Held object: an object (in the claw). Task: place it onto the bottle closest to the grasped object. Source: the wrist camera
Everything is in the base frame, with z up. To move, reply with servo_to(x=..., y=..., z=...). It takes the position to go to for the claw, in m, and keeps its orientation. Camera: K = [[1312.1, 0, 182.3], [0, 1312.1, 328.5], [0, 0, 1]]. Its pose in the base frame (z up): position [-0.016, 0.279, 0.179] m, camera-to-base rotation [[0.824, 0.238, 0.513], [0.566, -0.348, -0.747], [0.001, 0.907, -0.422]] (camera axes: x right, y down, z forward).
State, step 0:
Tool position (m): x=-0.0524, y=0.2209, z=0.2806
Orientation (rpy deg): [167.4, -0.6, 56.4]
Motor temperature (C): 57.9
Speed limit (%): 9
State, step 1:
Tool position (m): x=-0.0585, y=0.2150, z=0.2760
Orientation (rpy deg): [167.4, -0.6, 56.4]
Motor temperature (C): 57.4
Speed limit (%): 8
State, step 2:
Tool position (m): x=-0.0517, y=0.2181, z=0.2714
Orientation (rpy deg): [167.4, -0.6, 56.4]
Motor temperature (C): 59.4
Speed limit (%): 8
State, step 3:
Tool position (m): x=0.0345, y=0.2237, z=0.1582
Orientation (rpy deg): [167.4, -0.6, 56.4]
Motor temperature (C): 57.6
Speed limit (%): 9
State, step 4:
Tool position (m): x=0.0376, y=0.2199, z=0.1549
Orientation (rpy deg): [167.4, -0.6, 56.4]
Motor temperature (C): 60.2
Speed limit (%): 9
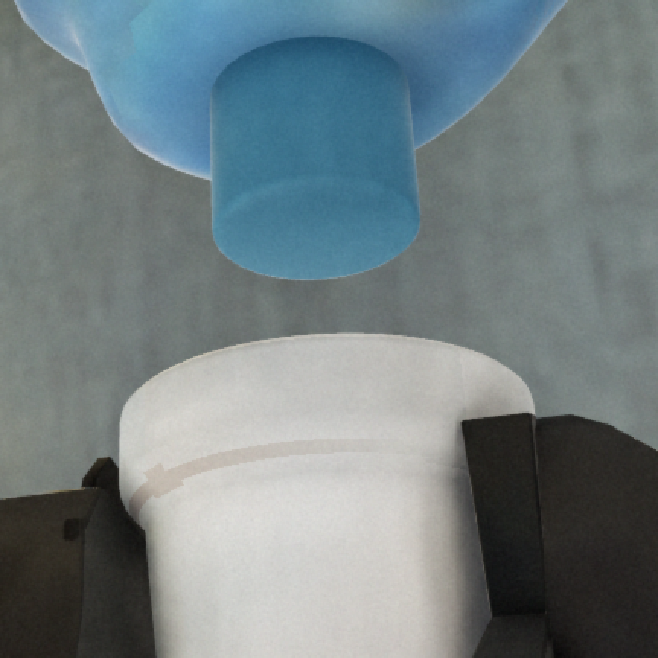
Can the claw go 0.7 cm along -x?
servo_to(x=0.0306, y=0.2199, z=0.1549)

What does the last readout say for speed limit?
9%

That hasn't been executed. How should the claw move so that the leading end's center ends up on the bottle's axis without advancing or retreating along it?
servo_to(x=0.0443, y=0.2124, z=0.1549)

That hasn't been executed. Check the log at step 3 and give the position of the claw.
x=0.0345, y=0.2237, z=0.1582
